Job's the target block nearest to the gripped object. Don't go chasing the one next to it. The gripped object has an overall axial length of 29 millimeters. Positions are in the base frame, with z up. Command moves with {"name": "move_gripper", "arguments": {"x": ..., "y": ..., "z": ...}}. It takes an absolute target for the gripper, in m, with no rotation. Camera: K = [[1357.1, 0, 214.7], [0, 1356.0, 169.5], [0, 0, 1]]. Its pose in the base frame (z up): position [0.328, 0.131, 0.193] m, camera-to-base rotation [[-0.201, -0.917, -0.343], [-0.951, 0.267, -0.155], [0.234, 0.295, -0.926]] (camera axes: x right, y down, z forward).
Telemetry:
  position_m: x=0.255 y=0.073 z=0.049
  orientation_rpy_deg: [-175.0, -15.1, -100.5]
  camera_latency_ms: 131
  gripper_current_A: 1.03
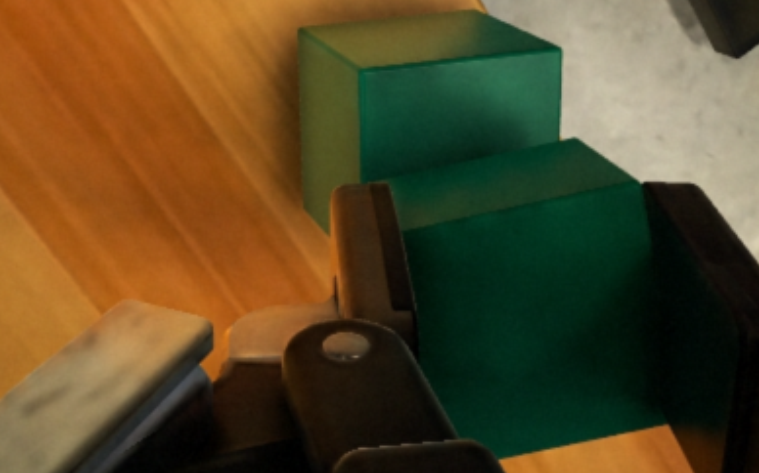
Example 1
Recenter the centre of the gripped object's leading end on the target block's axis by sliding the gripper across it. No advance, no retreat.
{"name": "move_gripper", "arguments": {"x": 0.267, "y": 0.072, "z": 0.049}}
